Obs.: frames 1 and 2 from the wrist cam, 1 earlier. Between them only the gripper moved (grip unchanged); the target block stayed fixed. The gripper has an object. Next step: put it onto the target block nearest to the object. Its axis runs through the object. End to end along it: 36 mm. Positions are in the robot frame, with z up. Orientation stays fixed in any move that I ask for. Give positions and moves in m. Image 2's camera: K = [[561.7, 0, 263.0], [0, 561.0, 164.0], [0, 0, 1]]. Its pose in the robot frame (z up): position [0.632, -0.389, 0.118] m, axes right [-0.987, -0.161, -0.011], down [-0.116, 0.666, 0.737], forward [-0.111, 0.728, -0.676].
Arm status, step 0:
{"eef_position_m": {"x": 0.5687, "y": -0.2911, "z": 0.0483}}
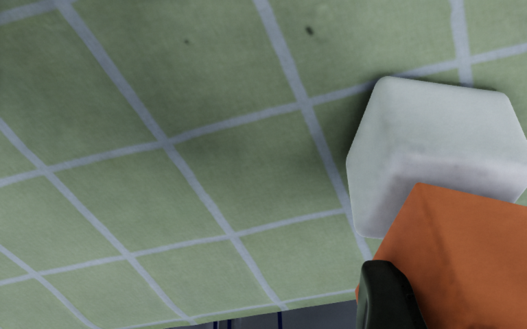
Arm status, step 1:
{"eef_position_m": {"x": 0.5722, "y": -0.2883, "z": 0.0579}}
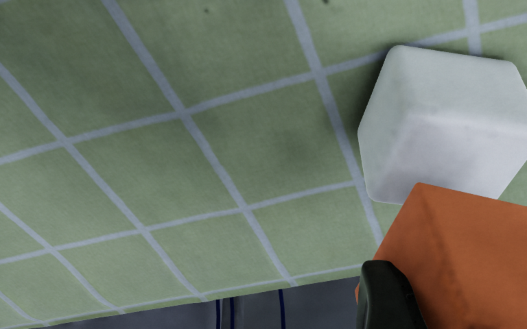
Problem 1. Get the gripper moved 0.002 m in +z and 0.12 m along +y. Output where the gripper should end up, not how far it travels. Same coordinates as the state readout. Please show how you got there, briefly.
Now at {"x": 0.5722, "y": -0.2883, "z": 0.0579}
Move by {"x": 0.0000, "y": 0.1200, "z": 0.0020}
x: 0.5722 + 0.0000 = 0.5722
y: -0.2883 + 0.1200 = -0.1683
z: 0.0579 + 0.0020 = 0.0599
=> {"x": 0.5722, "y": -0.1683, "z": 0.0599}
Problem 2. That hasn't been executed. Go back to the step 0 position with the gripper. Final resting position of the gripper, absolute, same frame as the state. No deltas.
{"x": 0.5687, "y": -0.2911, "z": 0.0483}
